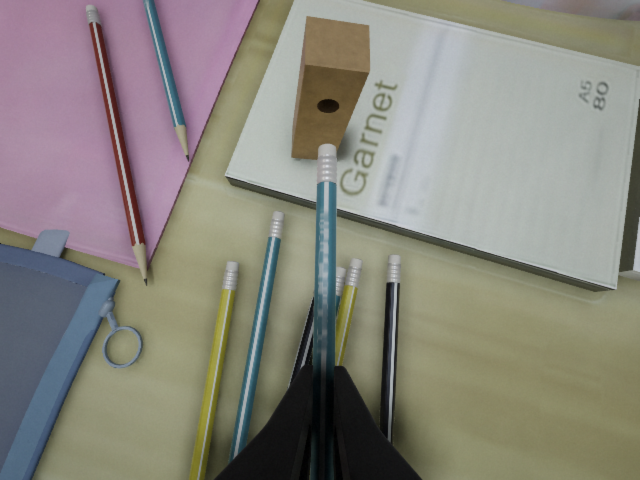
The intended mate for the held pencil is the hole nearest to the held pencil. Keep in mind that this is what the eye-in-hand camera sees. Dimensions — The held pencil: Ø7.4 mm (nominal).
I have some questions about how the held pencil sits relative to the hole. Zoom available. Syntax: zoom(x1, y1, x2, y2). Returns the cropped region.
zoom(220, 30, 420, 230)
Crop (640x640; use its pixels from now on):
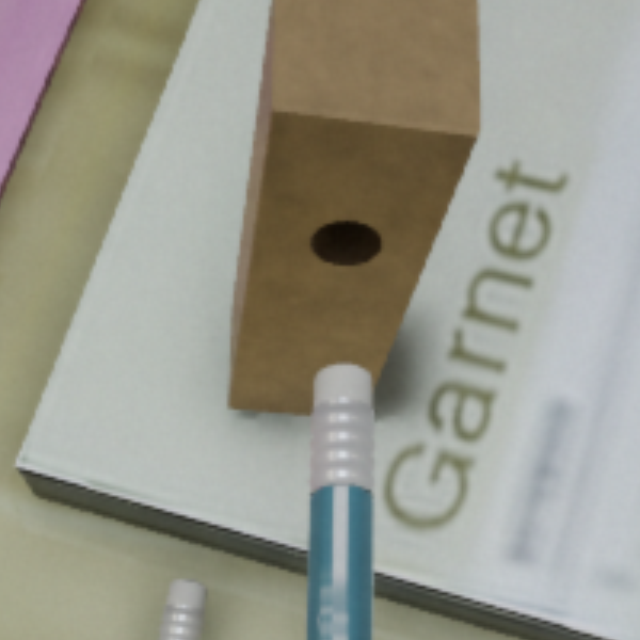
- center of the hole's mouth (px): (346, 244)
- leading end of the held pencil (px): (343, 374)
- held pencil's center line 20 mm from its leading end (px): (341, 537)
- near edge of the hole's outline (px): (346, 220)
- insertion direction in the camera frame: [0.02, -0.97, 0.24]
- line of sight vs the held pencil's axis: 60.4°
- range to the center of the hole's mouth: 14.5 cm
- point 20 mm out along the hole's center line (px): (344, 388)
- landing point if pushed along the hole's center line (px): (345, 209)
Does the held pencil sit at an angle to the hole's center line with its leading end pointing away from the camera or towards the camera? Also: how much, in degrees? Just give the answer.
0.4° away
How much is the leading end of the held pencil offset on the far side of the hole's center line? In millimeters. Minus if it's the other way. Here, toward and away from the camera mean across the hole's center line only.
-6.6
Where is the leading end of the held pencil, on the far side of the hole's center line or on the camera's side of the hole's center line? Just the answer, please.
camera's side
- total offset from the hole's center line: 6.6 mm
